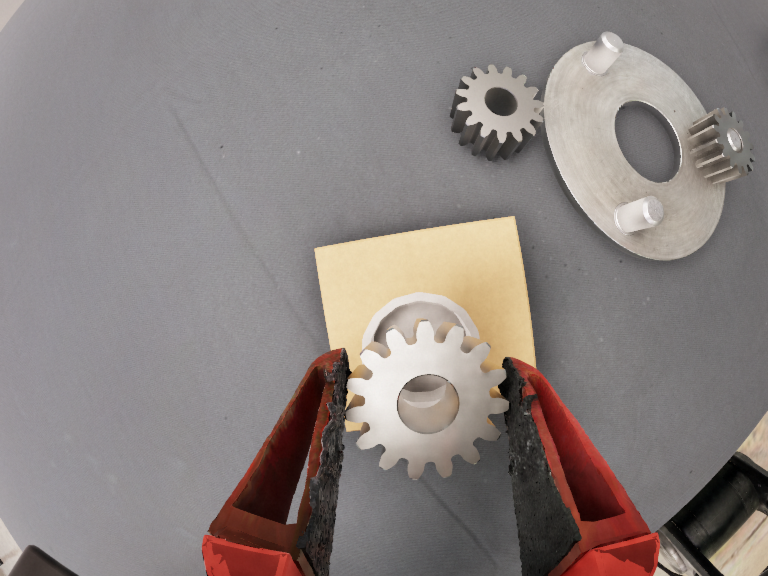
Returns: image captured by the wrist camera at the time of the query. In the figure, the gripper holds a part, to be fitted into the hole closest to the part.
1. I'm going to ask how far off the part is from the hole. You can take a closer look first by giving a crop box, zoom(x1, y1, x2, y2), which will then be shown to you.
zoom(310, 230, 550, 470)
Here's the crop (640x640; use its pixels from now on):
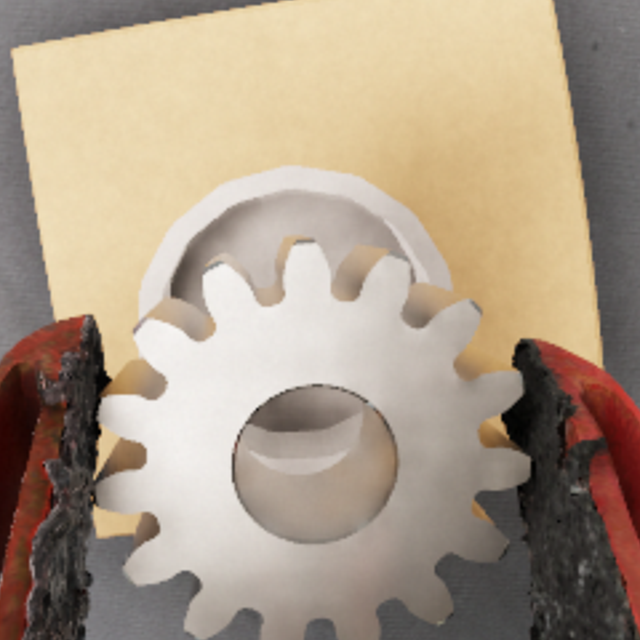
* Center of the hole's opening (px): [297, 328]
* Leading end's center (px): [300, 413]
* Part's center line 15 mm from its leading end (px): [308, 441]
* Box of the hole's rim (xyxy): [159, 189, 433, 458]
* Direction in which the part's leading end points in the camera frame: [0.05, 0.07, 1.00]
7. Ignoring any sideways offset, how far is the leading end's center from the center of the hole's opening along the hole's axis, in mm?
Unclear when looking along the axis: probably 28 to 44 mm. A look from the side would help.
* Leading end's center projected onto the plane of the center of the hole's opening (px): [290, 345]
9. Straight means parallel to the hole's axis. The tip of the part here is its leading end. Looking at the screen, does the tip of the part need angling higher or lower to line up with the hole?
Higher
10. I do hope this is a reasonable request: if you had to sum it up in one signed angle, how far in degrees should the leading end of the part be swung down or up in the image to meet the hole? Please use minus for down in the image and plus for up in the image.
+5°
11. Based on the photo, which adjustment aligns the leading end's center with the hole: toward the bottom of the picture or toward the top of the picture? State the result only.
Up
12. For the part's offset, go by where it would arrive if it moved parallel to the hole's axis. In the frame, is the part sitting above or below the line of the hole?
Below
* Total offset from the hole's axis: 3.0 mm
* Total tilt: 5°
